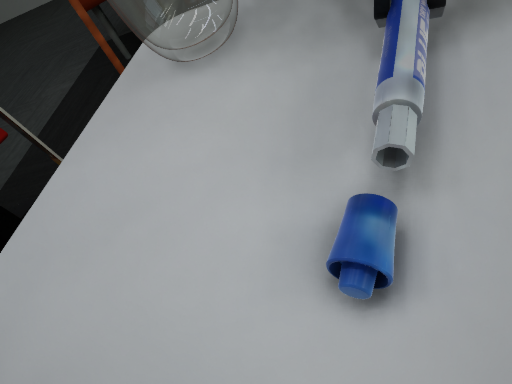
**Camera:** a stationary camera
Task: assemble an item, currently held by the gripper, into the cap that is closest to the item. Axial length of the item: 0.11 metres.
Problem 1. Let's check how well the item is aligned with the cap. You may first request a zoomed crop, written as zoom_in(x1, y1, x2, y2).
zoom_in(250, 50, 460, 260)
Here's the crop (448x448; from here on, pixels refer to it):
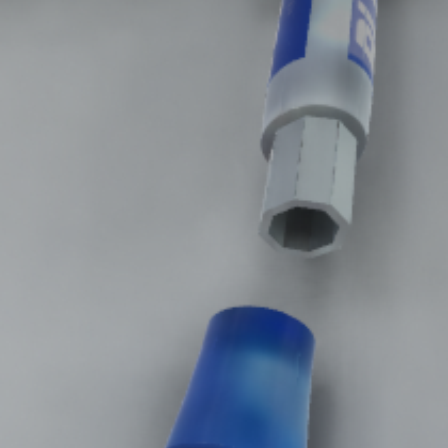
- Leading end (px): (302, 229)
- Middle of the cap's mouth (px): (259, 337)
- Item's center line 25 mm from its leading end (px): (315, 119)
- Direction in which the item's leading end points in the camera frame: [-0.30, 0.79, -0.53]
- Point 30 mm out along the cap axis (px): (289, 194)
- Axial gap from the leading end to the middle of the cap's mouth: 13 mm
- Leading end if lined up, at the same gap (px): (274, 268)
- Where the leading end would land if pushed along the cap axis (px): (289, 301)
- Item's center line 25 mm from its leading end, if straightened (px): (324, 117)

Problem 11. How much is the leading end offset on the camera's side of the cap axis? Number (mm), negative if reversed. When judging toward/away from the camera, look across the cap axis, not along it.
+10

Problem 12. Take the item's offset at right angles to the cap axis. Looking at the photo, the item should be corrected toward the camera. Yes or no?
No

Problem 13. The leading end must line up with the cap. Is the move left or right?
Left

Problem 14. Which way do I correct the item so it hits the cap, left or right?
left
